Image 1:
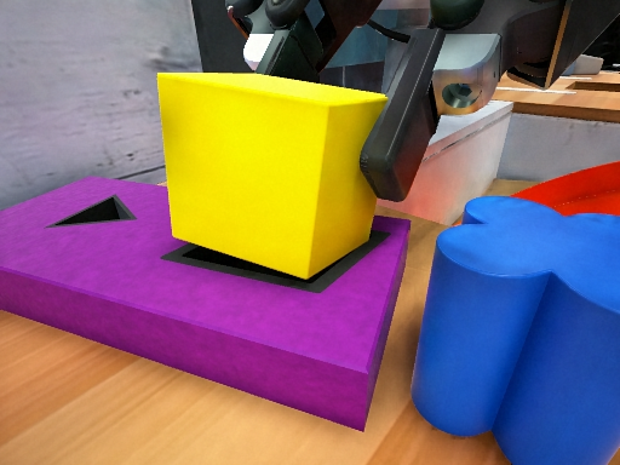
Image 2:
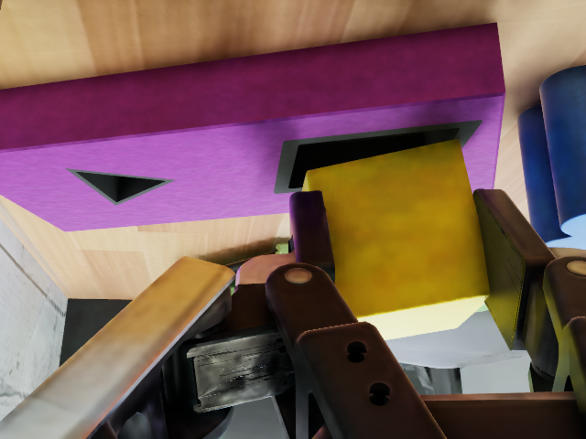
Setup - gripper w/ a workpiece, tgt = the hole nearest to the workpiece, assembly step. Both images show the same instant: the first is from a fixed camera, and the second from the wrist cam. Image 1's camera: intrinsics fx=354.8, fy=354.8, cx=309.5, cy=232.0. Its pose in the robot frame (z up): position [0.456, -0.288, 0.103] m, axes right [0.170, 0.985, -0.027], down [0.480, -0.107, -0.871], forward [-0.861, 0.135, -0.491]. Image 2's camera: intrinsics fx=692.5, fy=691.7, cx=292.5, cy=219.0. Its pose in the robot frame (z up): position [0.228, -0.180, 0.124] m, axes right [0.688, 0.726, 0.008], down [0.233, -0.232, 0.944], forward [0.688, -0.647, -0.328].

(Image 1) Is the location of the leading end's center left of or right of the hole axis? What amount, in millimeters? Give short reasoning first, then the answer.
Leading end at (275, 239), hole at (280, 245)
Gap along the axis ≈ 4.2 mm
Pushed straight in, it lands at (276, 251)
Its miss has a component of 4.3 px left
Scale that way ≈ 3.44 px/mm
Offset = 4.3 / 3.44 = 1.2 mm
So: Left, 1.2 mm
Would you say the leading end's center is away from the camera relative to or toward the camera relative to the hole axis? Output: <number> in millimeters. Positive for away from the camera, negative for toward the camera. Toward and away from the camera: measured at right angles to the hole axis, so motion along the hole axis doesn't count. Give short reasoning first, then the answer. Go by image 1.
Image 1: leading end at (275, 239), hole at (280, 245)
Image 2: leading end at (370, 180), hole at (366, 161)
Let g be the gap along the axis, d the offset away from image 1's camera, and s the offset to the right in image 1
s ≈ -1.3 mm
In image 1 it looks 1.8 mm out along the axis: 0.86 g + 0.52 d = 1.8
In image 2 it looks 5.4 mm out along the axis: 0.92 g - 0.34 d - 0.22 s = 5.4
Solving: g = 4.2 mm, d = -3.6 mm
So: -3.6
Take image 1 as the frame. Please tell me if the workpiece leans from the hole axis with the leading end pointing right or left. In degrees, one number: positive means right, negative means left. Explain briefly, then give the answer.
Leading end at (275, 239)
30 mm back along its center line: (283, 131)
If it were straight, that would be at (265, 131)
The difference has a component of 17.2 px right
At about 4.17 px/mm, that's 17.2 / 4.17 = 4.1 mm
Its back end leans asin(4.1 / 30) = 8° that way, so its leading end points left
So: -8
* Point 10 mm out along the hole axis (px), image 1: (277, 214)
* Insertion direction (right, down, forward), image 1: [0.03, 0.87, 0.49]
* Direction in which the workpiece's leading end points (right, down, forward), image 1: [-0.11, 0.87, 0.48]
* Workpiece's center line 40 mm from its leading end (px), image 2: (396, 323)
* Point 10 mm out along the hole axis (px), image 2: (367, 196)
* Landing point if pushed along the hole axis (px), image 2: (369, 166)
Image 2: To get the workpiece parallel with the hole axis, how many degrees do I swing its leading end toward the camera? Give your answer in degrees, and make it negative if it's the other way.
+4
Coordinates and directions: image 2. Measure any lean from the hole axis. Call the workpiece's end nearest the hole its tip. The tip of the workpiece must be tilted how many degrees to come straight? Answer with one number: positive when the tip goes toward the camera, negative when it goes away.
+4°
